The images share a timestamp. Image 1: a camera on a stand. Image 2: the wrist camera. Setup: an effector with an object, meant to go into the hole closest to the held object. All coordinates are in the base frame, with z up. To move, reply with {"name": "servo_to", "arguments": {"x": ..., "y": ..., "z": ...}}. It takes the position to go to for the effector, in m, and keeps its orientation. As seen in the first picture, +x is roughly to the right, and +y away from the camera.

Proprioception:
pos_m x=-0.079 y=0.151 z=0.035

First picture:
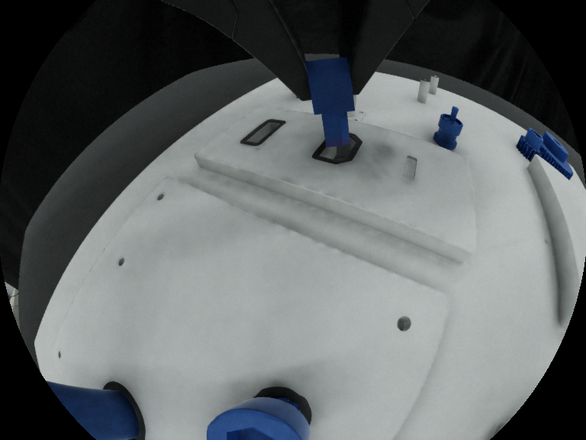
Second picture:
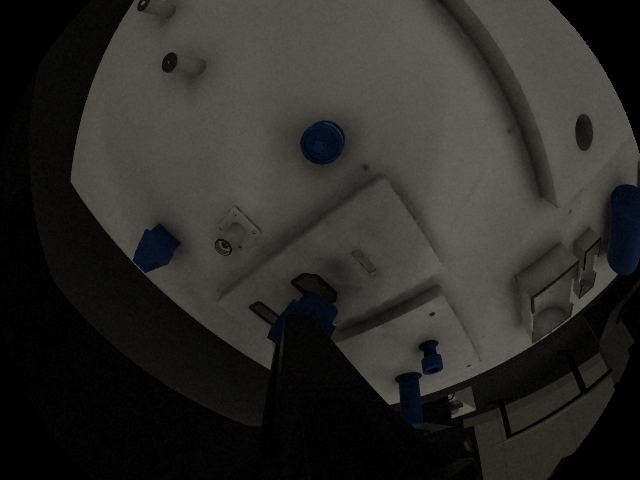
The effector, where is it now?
x=-0.079 y=0.151 z=0.035
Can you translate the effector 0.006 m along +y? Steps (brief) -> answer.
Now at x=-0.079 y=0.151 z=0.035
Move by x=0.000 y=0.006 z=0.000
x: -0.079 + 0.000 = -0.079
y: 0.151 + 0.006 = 0.157
z: 0.035 + 0.000 = 0.035
Answer: {"name": "servo_to", "arguments": {"x": -0.079, "y": 0.157, "z": 0.035}}
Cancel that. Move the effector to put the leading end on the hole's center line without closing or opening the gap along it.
{"name": "servo_to", "arguments": {"x": -0.077, "y": 0.155, "z": 0.035}}
